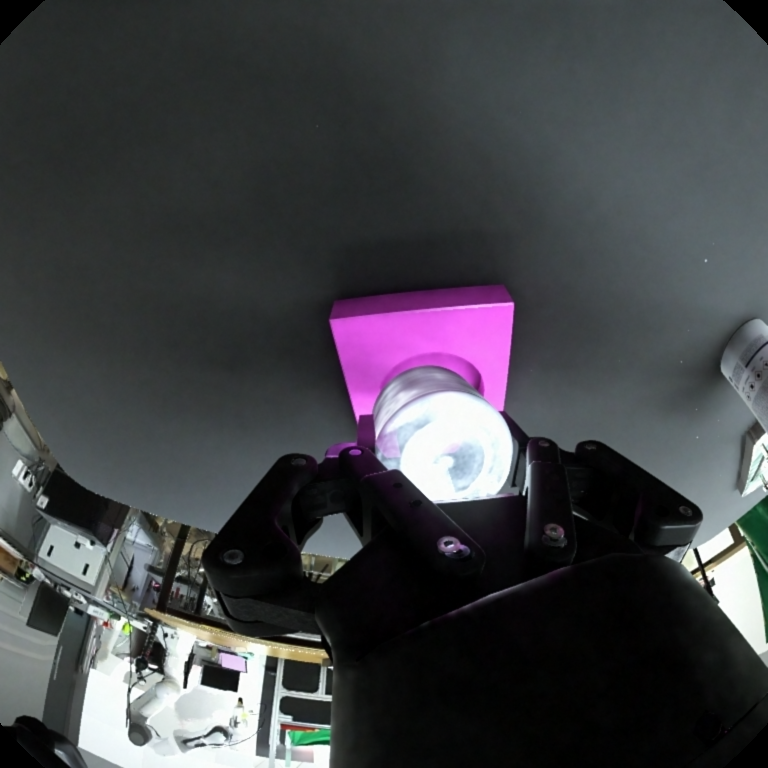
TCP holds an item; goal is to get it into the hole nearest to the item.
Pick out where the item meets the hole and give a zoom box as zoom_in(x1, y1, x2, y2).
zoom_in(270, 260, 550, 540)
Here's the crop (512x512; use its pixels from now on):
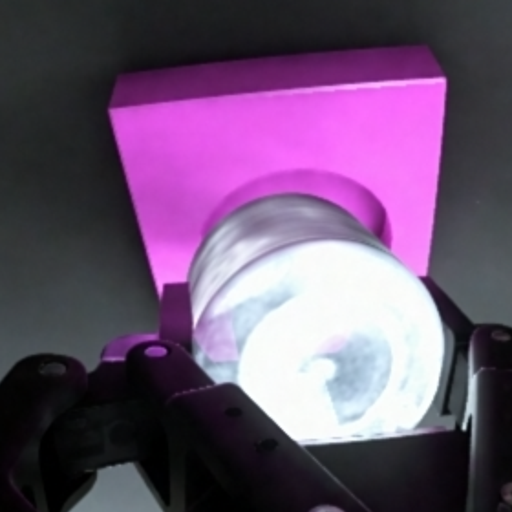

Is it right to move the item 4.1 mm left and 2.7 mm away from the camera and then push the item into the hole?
Not yet. That move goes the wrong way. Tilt the item's tail end 7.3 degrees left and 27.0 degrees away from the camera, pivoting on its leading end. Move the item 4.1 mm right and 2.7 mm away from the camera. Then guide it straight in.
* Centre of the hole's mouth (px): (291, 252)
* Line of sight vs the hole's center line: 44.0 degrees
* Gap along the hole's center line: 21.9 mm
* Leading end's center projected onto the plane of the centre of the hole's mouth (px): (277, 247)
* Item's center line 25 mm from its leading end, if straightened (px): (286, 370)
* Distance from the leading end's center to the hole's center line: 4.9 mm
